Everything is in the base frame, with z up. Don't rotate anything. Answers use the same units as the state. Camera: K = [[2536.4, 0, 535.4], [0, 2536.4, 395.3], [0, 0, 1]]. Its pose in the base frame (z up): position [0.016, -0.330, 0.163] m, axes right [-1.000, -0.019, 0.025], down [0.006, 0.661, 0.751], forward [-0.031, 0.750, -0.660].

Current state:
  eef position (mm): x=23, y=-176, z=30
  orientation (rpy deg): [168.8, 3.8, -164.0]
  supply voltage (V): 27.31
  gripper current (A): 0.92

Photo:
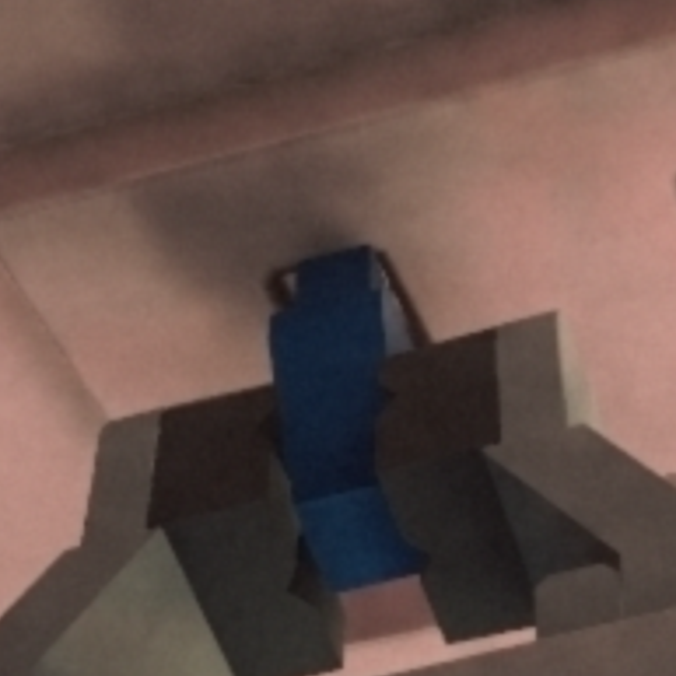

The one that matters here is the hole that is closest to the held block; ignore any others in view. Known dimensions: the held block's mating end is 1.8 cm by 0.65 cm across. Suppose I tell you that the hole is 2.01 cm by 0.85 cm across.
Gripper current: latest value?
0.92 A
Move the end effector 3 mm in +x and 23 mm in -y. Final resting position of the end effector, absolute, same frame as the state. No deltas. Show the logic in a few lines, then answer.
Now at x=23, y=-176, z=30
Move by x=3, y=-23, z=0
x: 23 + 3 = 26
y: -176 - 23 = -199
z: 30 + 0 = 30
Answer: x=26, y=-199, z=30
